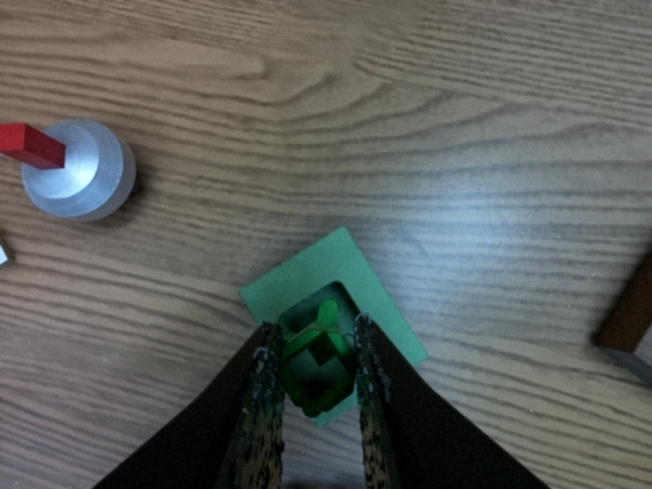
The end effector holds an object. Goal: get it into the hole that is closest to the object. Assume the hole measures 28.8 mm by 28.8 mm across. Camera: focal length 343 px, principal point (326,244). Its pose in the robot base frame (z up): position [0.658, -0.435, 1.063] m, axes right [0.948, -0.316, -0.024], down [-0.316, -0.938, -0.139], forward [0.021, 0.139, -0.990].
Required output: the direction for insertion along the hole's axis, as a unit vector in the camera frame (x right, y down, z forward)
[0.02, 0.14, 0.99]
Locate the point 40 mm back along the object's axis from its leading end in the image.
(318,365)
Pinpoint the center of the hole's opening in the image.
(327,331)
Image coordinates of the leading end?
(323,346)
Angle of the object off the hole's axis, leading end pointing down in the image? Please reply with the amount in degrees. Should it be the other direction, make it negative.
2
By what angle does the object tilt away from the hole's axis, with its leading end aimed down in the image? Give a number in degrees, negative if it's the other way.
2
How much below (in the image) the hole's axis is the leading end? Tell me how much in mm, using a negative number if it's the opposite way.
5
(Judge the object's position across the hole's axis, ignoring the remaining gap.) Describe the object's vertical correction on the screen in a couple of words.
Move it up
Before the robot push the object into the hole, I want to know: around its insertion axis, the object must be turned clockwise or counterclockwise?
Clockwise
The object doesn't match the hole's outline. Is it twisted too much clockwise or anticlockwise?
anticlockwise
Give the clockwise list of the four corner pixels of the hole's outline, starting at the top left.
(273,318), (338,276), (381,343), (314,387)
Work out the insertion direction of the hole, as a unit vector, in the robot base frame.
[0.00, 0.00, -1.00]
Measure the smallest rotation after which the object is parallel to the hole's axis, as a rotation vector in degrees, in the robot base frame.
[2, -1, 0]
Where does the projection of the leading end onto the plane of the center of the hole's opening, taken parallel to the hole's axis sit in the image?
(323,345)
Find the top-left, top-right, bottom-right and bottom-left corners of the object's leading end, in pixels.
(274,337), (331,296), (372,355), (314,398)
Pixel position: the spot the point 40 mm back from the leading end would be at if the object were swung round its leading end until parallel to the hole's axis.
(317,371)
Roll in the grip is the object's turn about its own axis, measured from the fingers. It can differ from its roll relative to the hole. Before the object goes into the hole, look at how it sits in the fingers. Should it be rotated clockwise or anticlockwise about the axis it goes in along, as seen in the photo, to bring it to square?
It should be rotated clockwise.
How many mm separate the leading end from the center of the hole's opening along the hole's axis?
Hard to tell from nearly end-on: roughly 0 to 11 mm. A side view would help.
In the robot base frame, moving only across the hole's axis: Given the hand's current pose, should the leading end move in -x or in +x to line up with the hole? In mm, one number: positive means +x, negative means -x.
3
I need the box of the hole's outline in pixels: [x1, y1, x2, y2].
[273, 276, 381, 387]
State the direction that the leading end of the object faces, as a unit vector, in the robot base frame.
[-0.02, -0.03, -1.00]
